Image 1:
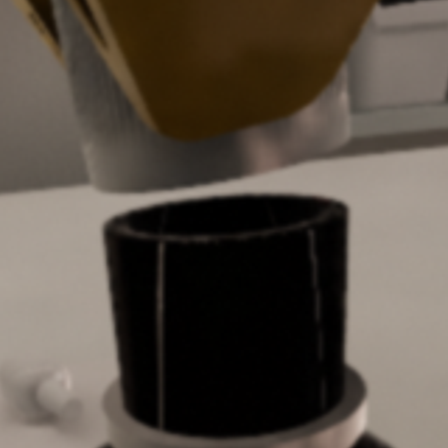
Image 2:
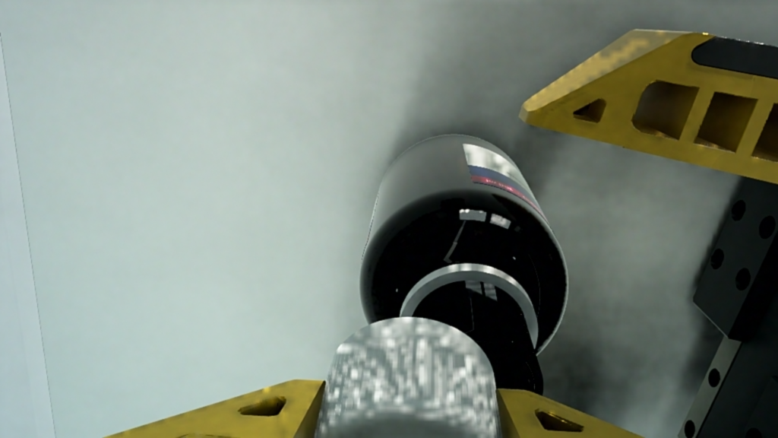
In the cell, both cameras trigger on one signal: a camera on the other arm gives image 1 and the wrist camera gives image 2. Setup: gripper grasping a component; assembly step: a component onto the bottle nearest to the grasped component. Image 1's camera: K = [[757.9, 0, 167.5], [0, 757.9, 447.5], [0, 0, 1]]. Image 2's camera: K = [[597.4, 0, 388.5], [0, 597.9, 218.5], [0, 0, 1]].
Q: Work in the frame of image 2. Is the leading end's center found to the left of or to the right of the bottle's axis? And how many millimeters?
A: Left, 10.7 mm

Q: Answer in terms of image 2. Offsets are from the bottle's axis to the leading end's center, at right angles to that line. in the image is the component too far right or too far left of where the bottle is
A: too far left

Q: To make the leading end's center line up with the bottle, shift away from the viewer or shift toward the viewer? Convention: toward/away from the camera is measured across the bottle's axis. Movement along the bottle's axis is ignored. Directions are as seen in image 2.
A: Away

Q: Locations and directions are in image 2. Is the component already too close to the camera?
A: Yes

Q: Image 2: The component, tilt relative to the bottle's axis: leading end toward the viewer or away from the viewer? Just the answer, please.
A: Toward

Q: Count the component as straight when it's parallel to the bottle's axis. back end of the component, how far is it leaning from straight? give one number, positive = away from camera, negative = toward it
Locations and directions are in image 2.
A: +6°
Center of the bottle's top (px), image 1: (223, 215)
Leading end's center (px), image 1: (218, 160)
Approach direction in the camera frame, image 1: [0.08, 0.89, 0.45]
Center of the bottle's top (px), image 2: (474, 388)
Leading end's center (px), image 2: (410, 384)
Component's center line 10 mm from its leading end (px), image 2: (408, 430)
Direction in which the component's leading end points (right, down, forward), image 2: [0.06, -0.45, 0.89]
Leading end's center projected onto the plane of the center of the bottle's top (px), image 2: (410, 371)
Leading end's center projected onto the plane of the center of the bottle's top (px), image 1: (219, 196)

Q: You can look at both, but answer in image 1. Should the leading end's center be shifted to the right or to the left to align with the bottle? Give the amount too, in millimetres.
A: Right, 0.3 mm
